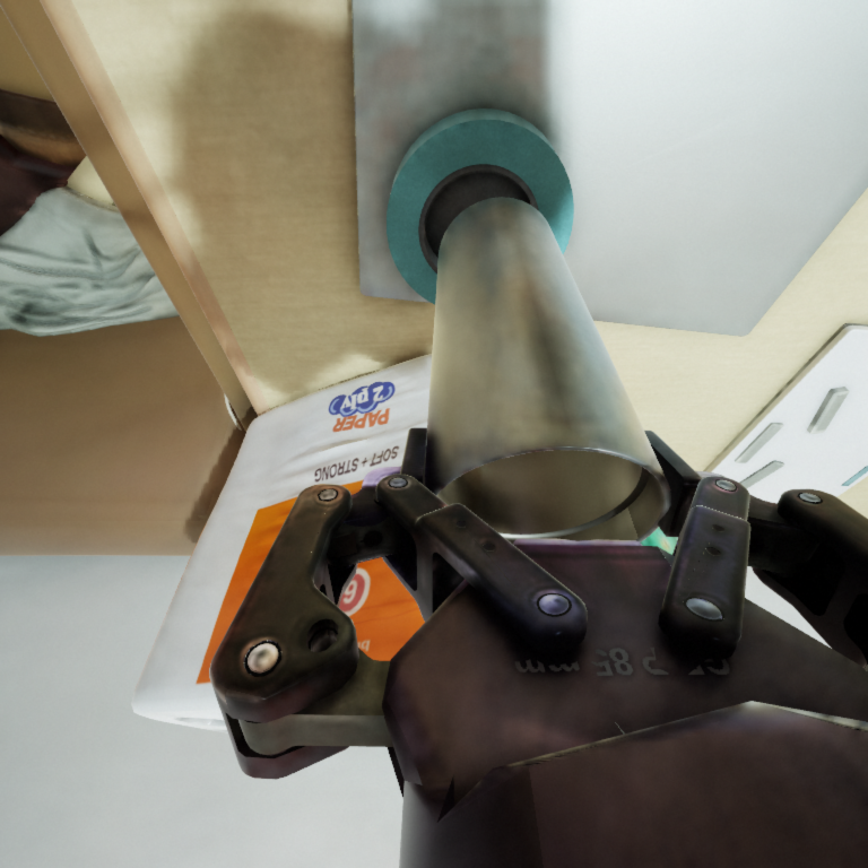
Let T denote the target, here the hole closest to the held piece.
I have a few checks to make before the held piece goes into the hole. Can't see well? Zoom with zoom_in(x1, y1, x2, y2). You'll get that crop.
zoom_in(140, 120, 660, 640)
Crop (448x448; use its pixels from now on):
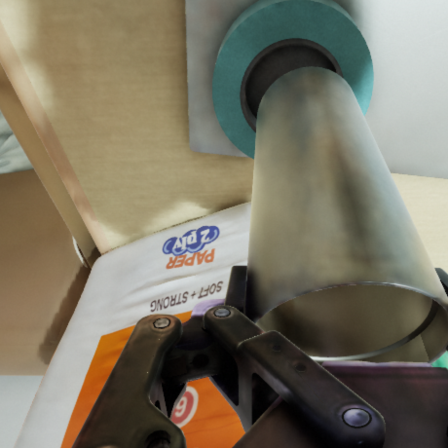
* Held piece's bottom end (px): [306, 119]
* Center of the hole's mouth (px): [291, 97]
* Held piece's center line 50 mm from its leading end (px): [312, 155]
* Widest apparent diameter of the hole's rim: 100 px
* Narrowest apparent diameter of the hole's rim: 93 px
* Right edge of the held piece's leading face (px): [355, 108]
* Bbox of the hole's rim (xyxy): [244, 43, 339, 141]
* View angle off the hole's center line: 23.3 deg
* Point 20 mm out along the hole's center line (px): [292, 109]
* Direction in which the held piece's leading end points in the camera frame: [0.02, -0.75, 0.66]
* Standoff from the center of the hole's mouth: 29 mm
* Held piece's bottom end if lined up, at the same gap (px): [293, 114]
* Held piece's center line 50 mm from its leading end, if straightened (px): [311, 155]
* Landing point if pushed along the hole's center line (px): [303, 101]

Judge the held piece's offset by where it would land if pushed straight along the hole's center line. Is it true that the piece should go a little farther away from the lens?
No

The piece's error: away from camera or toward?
Away from the camera.

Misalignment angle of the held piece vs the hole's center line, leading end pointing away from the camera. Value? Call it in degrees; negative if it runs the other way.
0.4
